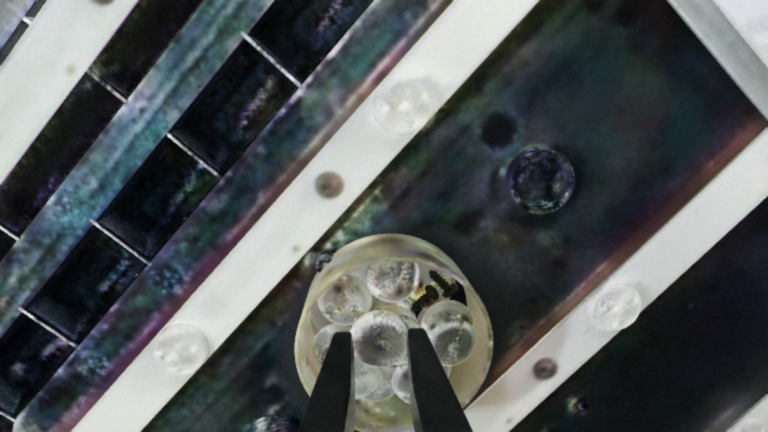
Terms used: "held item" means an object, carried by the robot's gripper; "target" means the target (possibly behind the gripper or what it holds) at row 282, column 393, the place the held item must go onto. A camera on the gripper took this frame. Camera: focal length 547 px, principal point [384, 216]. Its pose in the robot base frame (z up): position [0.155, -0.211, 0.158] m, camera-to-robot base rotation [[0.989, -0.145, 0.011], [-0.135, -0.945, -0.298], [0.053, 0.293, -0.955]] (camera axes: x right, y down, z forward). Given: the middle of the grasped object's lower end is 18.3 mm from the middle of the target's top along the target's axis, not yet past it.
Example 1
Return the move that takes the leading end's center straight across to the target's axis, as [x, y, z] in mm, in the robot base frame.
[5.7, 6.2, 0.0]
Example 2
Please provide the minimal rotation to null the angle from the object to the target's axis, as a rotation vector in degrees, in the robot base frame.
[1, 0, 0]
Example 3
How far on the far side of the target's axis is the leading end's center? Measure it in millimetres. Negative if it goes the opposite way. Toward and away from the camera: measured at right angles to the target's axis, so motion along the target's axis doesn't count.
6.3
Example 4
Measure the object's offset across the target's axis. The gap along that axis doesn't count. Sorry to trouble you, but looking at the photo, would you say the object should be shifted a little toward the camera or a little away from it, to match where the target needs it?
toward
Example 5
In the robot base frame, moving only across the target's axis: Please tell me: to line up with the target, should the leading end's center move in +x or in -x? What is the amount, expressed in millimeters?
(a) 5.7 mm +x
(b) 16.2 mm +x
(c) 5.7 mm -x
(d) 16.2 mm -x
a
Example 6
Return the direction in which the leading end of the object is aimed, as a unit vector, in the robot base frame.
[0.01, -0.01, -1.00]
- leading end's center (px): [379, 337]
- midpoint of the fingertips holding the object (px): [376, 337]
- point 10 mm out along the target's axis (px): [396, 297]
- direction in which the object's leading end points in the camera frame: [-0.04, -0.28, 0.96]
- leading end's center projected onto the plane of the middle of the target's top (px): [376, 304]
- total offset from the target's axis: 8.4 mm
